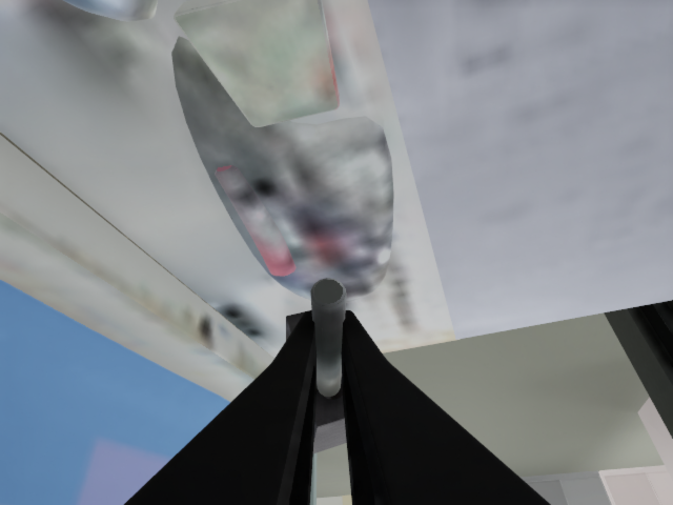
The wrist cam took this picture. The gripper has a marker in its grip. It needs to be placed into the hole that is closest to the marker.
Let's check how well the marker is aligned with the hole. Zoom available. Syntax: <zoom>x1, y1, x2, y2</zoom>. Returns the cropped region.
<zoom>280, 300, 390, 410</zoom>
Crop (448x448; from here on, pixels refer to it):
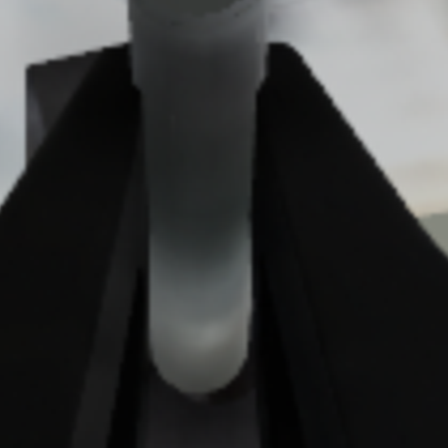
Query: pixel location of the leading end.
[198, 348]
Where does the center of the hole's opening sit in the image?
[214, 349]
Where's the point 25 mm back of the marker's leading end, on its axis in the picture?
[198, 237]
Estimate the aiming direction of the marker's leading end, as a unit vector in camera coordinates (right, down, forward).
[-0.01, 0.64, 0.77]
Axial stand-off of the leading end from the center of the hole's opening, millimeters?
0.6 mm
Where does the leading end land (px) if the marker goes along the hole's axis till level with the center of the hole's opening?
[198, 350]
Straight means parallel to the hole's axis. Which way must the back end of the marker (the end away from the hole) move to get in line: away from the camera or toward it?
Away from the camera
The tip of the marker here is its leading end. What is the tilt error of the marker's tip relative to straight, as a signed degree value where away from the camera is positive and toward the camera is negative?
+2°
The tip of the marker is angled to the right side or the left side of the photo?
It is angled to the right side.
